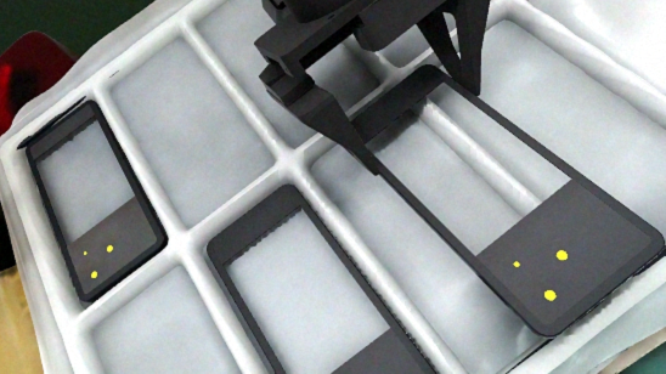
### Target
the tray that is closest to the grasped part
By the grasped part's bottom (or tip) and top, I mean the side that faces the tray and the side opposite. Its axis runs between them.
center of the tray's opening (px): (432, 215)
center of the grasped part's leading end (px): (476, 181)
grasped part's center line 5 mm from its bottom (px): (476, 177)
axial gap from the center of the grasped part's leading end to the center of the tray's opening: 12.5 mm
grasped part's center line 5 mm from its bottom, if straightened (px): (477, 178)
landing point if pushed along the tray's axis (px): (475, 188)

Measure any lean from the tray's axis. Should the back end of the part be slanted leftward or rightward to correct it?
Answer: It should be slanted rightward.

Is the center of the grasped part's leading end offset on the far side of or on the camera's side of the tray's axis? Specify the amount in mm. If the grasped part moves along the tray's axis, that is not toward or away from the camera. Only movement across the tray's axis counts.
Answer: far side, 19.1 mm

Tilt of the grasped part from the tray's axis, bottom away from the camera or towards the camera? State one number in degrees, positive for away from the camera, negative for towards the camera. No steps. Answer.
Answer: -4

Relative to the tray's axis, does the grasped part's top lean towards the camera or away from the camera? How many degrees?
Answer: away, 4 degrees

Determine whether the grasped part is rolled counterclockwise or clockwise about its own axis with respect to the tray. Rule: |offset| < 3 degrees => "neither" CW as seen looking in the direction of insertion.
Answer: neither
